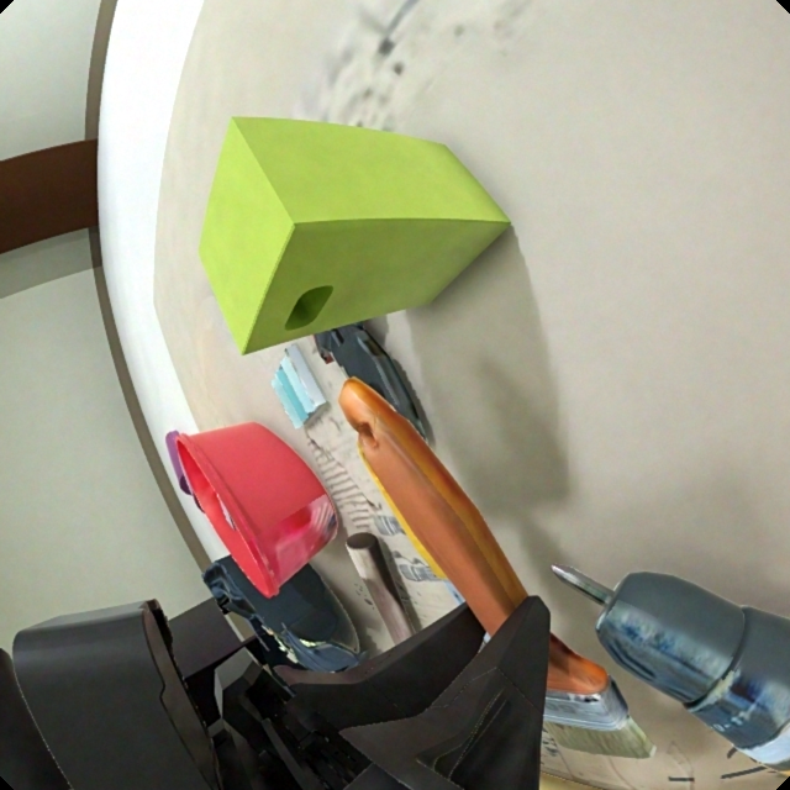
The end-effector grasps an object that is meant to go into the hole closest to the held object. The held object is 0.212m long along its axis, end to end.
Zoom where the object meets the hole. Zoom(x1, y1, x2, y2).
zoom(90, 160, 520, 590)
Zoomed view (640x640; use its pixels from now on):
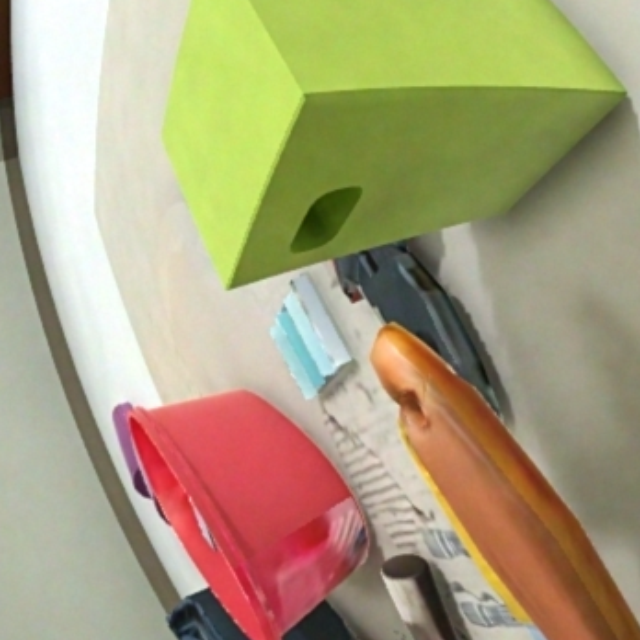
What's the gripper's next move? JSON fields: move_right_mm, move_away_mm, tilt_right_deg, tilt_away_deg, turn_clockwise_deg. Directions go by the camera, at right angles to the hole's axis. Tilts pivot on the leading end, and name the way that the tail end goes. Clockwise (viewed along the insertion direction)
{"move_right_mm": 0.1, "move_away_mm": -6.1, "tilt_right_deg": -4, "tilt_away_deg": -3, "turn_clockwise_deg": 0}
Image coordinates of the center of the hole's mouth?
[324, 221]
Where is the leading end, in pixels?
[383, 328]
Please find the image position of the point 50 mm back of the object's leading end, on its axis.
[513, 524]
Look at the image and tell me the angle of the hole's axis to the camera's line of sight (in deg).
65°
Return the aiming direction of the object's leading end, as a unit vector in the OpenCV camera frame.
[-0.55, -0.83, 0.06]
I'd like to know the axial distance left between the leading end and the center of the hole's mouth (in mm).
25.2 mm
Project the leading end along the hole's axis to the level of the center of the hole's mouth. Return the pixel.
[329, 231]
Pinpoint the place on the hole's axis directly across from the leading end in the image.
[380, 322]
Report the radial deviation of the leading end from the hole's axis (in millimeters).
6.1 mm
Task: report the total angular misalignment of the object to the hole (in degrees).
5°
